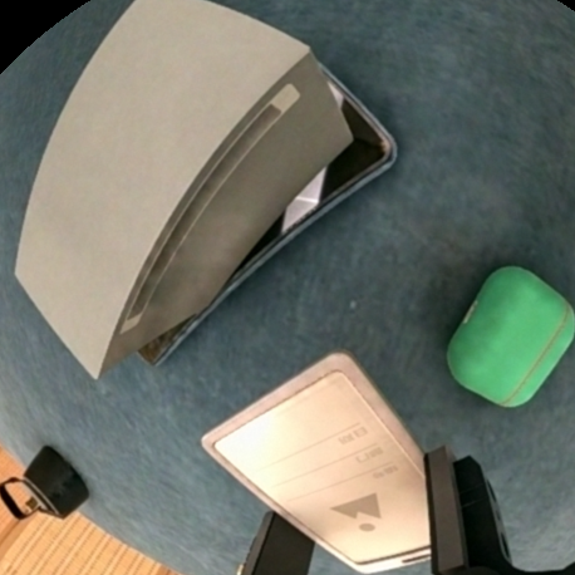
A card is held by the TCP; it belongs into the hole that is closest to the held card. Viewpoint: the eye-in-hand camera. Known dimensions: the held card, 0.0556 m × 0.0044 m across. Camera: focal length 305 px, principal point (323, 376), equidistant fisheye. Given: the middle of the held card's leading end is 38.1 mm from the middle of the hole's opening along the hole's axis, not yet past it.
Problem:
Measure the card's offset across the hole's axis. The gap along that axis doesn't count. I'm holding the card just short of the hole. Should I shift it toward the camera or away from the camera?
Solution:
I should shift it toward the camera.
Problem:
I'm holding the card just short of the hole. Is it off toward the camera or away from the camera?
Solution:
It's off away from the camera.
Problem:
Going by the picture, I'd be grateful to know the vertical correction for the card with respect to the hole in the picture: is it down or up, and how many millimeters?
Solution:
Up, 18 mm
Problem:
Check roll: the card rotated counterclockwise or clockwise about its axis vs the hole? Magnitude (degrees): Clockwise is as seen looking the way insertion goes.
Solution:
clockwise, 1°
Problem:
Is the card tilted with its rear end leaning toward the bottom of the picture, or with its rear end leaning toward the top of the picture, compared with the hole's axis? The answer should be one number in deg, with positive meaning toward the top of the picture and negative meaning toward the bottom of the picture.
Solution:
-6
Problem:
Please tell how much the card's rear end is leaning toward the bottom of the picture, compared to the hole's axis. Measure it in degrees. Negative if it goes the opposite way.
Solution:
6
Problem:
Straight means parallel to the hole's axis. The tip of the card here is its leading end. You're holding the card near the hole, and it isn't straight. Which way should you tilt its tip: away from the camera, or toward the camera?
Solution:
away
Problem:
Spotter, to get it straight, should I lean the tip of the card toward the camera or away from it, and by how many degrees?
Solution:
Away from the camera, 6°
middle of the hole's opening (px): (185, 222)
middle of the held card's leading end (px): (256, 401)
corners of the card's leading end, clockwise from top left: (204, 432), (340, 343), (338, 352), (198, 441)
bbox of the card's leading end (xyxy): [198, 343, 340, 441]
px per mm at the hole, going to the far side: 2.1
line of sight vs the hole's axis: 64°
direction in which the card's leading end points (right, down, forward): [-0.61, -0.73, -0.31]
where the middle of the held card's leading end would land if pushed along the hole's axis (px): (153, 302)
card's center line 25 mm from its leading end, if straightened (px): (324, 459)
